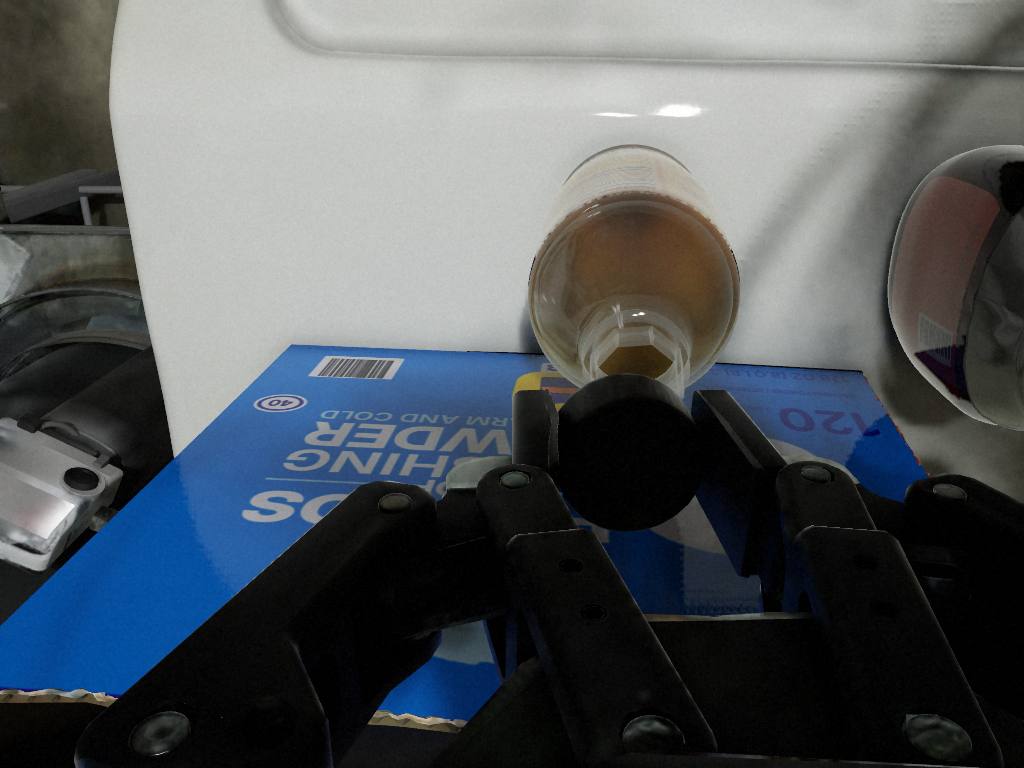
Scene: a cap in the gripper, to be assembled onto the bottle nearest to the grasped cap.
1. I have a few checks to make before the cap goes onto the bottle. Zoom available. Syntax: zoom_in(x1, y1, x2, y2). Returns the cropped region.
zoom_in(500, 230, 800, 530)
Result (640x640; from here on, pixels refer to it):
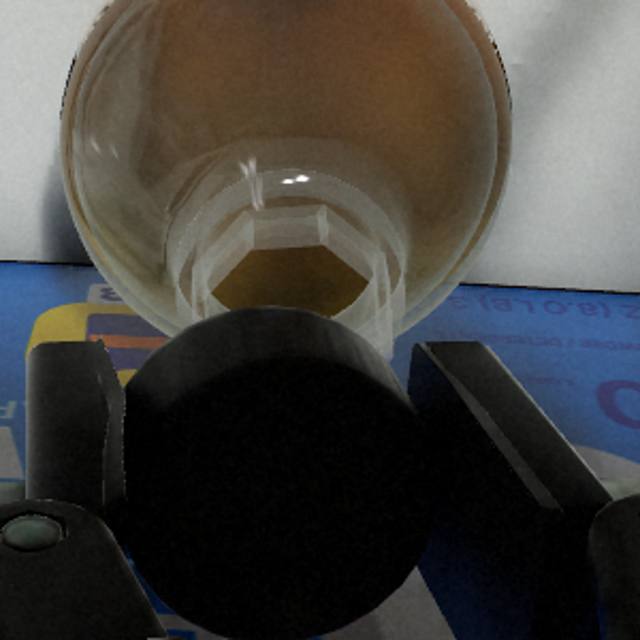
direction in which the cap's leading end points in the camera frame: [-0.05, -0.36, 0.93]
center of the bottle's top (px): (293, 328)

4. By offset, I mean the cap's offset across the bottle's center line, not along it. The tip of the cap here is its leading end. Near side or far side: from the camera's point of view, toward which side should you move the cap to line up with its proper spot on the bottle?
Far side

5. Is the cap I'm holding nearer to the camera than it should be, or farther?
It's nearer than it should be.

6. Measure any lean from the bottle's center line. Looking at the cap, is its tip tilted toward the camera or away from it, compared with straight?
away

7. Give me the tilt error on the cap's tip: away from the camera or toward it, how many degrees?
Away from the camera, 3°
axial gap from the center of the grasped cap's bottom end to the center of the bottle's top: 36.7 mm
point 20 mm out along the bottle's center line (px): (296, 405)
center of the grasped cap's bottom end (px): (258, 449)
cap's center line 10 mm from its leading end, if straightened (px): (258, 500)

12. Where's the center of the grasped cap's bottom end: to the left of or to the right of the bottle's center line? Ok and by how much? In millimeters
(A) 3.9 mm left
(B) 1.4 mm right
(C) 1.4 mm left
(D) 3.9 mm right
A
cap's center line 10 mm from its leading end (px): (277, 494)
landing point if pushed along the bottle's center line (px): (258, 300)

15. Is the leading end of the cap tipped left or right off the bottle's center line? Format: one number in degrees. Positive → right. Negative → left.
-10

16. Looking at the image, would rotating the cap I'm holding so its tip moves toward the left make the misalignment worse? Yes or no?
Yes
